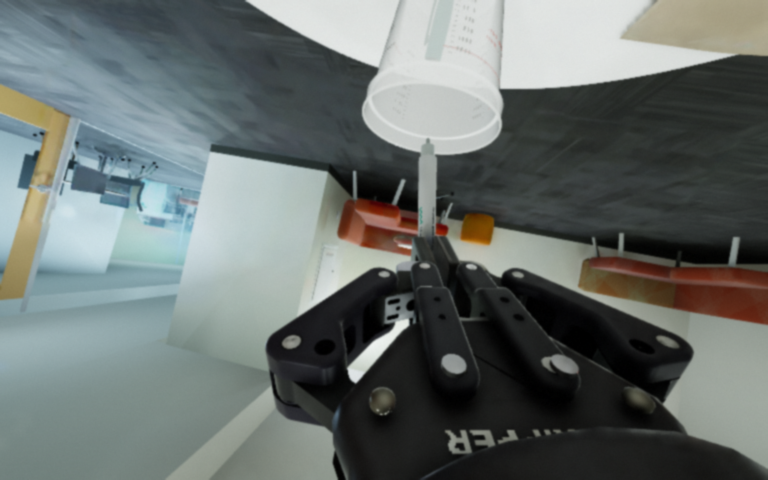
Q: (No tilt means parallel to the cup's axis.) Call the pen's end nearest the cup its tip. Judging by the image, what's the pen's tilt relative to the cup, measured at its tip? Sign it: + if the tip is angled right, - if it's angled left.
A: -9°
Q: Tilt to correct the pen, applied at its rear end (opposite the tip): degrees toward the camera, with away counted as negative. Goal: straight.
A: -7°
